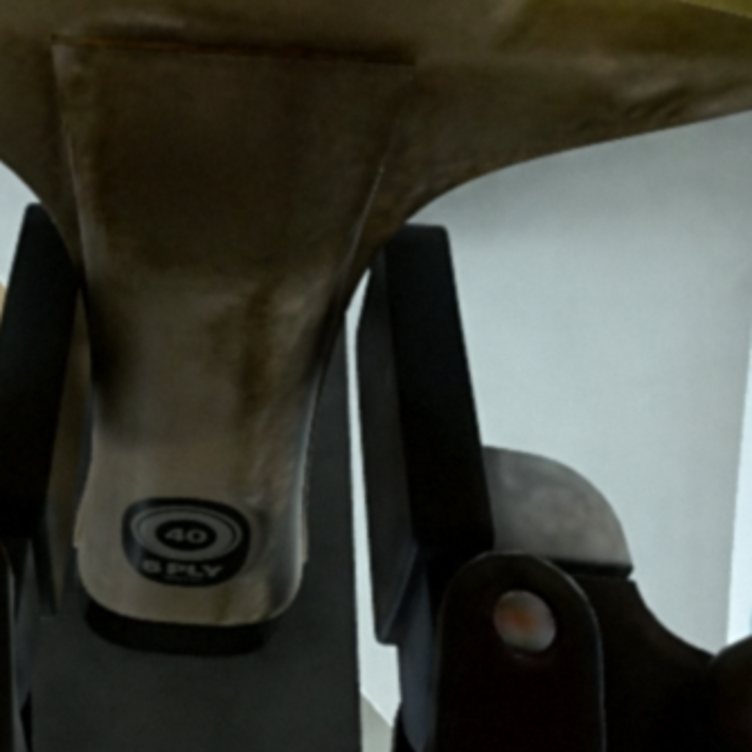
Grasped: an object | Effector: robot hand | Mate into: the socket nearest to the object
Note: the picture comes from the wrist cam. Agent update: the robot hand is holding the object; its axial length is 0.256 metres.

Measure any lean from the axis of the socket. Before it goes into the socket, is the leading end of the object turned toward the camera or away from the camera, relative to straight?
away
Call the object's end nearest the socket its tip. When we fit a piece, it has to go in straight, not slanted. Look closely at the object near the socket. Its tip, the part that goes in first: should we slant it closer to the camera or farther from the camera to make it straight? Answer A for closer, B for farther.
A
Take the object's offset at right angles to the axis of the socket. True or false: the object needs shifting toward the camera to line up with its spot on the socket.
False
